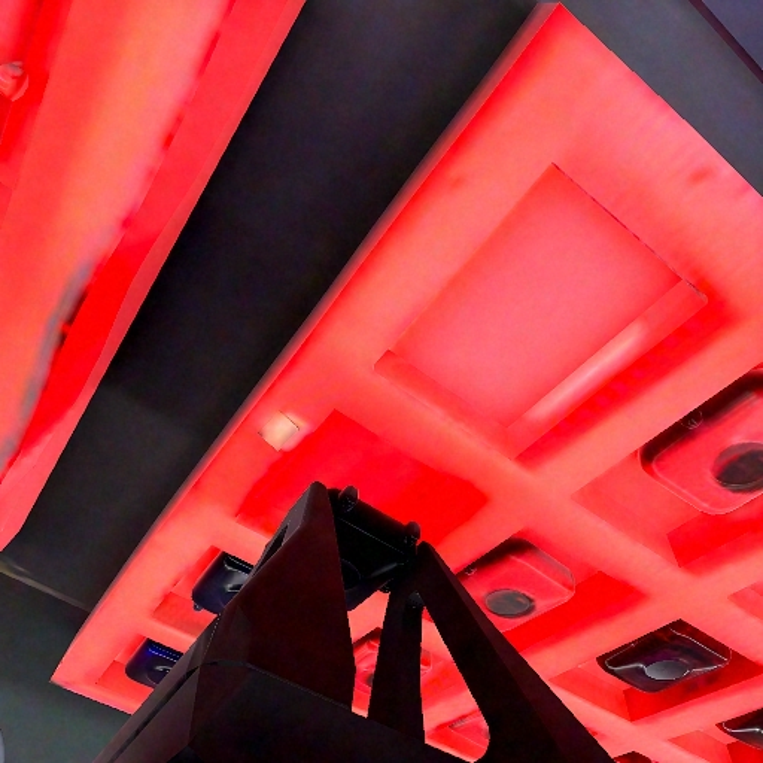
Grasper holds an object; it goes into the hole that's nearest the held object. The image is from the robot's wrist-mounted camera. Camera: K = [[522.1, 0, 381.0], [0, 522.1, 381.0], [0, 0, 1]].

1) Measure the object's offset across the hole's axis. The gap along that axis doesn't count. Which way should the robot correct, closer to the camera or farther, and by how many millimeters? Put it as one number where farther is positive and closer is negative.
-5 mm
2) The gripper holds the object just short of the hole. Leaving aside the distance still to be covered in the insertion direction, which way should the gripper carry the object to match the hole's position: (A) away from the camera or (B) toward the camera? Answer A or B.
B
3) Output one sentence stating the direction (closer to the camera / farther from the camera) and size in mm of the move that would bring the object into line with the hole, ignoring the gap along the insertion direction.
Move it 5 mm closer to the camera.
